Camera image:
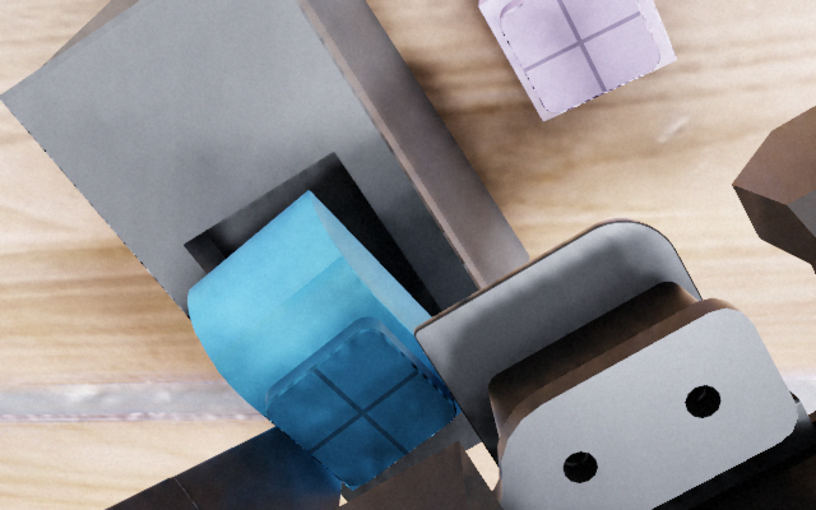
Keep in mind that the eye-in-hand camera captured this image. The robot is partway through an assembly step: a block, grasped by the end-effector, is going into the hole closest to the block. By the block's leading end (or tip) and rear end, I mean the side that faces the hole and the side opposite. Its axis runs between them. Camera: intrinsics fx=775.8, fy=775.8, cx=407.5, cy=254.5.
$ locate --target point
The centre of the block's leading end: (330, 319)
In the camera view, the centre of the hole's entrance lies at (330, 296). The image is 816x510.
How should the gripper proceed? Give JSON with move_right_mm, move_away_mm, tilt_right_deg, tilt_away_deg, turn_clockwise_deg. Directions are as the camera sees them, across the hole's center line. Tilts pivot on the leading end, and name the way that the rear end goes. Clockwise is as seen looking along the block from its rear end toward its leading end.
{"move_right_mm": 0.1, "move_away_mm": -3.0, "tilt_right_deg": -1, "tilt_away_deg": 0, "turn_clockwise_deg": 8}
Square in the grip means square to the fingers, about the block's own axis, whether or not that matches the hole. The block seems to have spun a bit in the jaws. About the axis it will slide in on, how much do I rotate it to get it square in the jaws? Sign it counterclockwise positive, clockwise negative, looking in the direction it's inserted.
-8°
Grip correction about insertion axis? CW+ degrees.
+8°
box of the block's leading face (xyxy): [188, 189, 460, 430]
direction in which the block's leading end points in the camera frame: [-0.12, -0.42, 0.90]
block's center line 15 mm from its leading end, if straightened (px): (331, 359)
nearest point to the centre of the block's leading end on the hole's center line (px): (330, 306)
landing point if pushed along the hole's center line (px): (329, 308)
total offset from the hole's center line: 3.0 mm
